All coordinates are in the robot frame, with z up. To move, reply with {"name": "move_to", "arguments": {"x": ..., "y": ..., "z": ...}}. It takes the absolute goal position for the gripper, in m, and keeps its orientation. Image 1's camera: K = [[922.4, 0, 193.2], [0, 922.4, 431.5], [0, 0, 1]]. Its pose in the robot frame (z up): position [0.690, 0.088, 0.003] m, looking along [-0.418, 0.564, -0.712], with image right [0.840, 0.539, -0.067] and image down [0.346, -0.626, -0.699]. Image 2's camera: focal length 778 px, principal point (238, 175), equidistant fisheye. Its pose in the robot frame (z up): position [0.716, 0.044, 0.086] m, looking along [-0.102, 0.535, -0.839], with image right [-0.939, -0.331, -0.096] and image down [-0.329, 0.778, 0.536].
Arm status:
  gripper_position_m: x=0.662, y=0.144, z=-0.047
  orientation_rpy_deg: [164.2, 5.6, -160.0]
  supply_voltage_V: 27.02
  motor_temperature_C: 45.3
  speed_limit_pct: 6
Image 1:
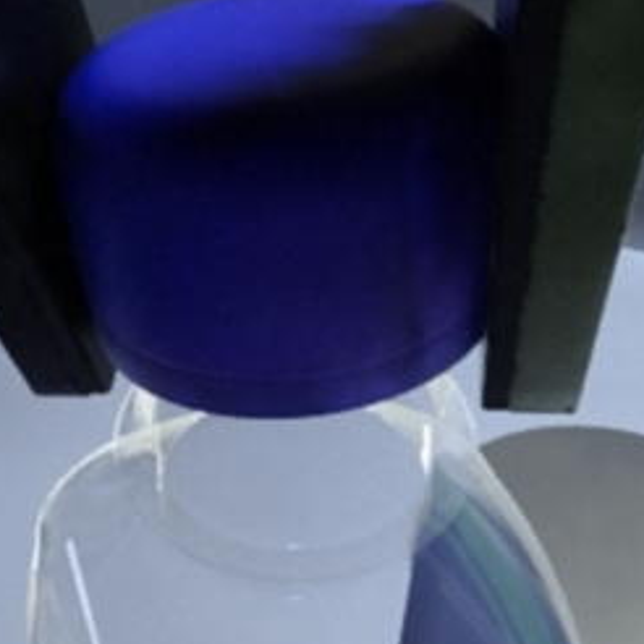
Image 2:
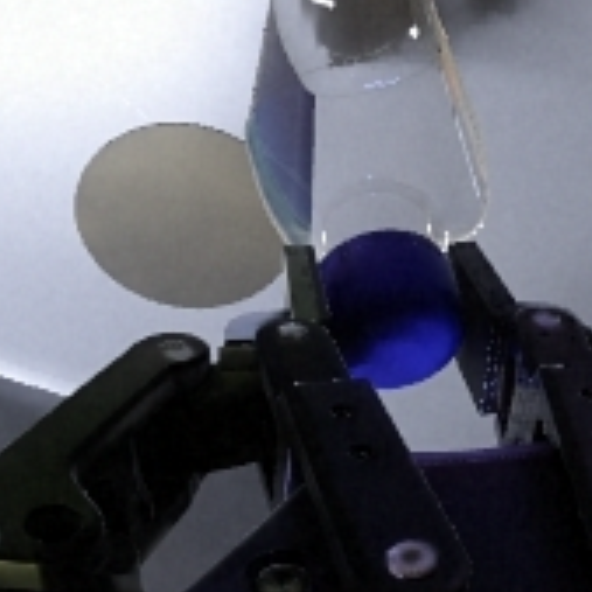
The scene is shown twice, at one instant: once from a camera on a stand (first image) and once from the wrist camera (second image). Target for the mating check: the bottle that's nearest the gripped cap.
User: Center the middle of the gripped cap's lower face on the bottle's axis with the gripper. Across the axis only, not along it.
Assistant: {"name": "move_to", "arguments": {"x": 0.661, "y": 0.146, "z": -0.047}}
